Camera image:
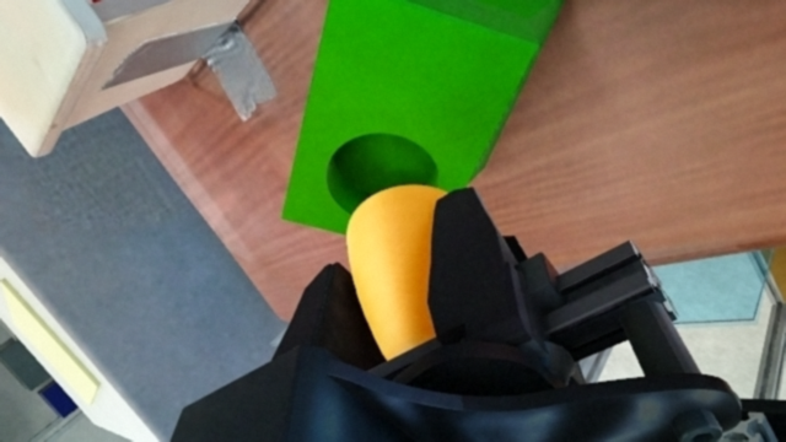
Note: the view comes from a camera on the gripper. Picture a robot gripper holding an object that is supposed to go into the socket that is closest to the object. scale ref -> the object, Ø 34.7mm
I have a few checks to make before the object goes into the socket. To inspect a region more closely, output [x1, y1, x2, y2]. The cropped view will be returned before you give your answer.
[260, 0, 650, 390]
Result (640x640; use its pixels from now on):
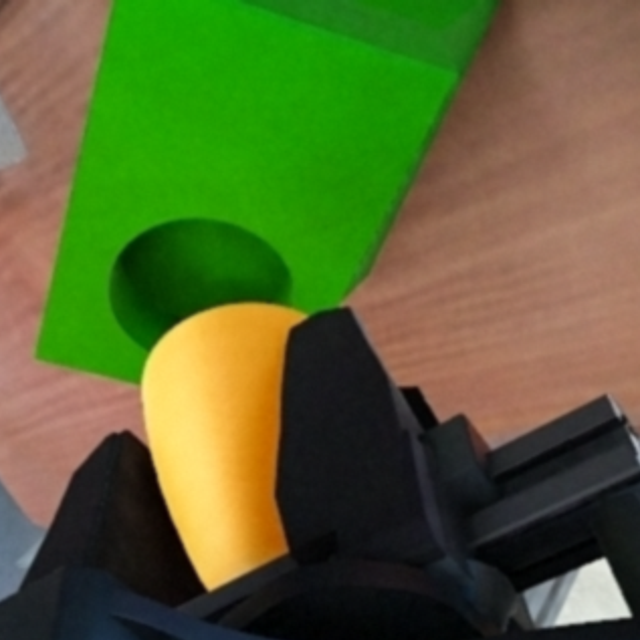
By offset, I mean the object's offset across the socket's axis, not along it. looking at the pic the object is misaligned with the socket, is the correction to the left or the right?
to the left
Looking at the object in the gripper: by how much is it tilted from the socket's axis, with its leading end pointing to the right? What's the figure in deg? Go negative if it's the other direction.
-6
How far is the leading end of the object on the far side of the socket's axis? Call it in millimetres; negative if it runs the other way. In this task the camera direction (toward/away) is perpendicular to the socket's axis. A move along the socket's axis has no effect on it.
-4.2
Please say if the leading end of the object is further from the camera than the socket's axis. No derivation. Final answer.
No
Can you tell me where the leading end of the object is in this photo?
(245, 380)
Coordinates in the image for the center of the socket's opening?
(201, 297)
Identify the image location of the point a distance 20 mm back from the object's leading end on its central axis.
(256, 470)
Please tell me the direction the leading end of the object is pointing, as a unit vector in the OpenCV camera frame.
[-0.06, -0.67, 0.74]
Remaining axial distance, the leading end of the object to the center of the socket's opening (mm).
27.6 mm
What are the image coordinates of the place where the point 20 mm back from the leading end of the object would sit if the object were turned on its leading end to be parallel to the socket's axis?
(243, 470)
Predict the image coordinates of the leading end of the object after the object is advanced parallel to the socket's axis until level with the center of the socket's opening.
(248, 283)
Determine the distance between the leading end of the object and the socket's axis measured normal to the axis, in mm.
9.9
